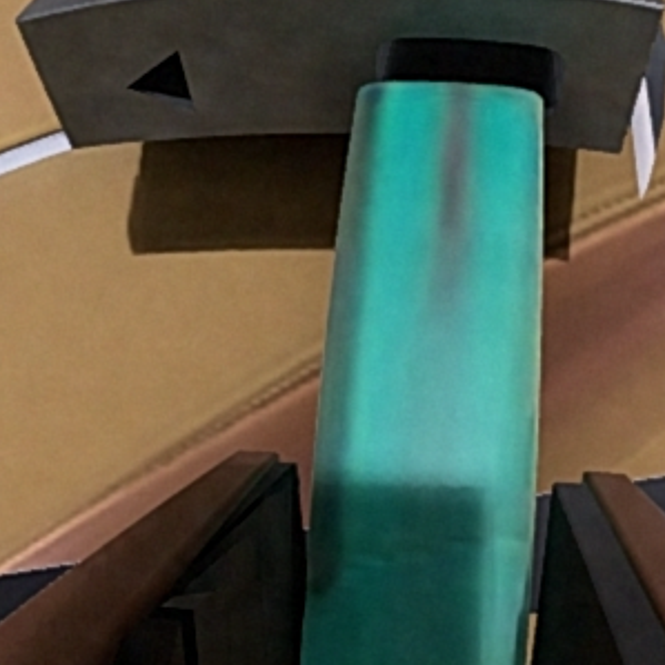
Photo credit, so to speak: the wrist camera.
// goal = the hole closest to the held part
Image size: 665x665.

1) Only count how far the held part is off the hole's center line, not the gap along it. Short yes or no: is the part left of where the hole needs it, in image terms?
Yes
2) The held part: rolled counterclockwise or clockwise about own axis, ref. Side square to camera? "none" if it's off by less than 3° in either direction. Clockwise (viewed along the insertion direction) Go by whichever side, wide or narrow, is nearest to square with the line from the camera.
none
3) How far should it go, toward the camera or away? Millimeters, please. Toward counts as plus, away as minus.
+2.2 mm
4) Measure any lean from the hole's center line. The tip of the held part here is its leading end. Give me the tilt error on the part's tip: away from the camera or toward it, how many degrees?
Toward the camera, 15°
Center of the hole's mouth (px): (469, 78)
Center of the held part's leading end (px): (450, 100)
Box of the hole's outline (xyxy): [376, 37, 564, 118]
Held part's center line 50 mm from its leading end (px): (423, 497)
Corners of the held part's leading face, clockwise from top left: (361, 71), (541, 81), (530, 131), (368, 122)
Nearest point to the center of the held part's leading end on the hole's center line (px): (469, 88)
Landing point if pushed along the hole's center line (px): (451, 90)
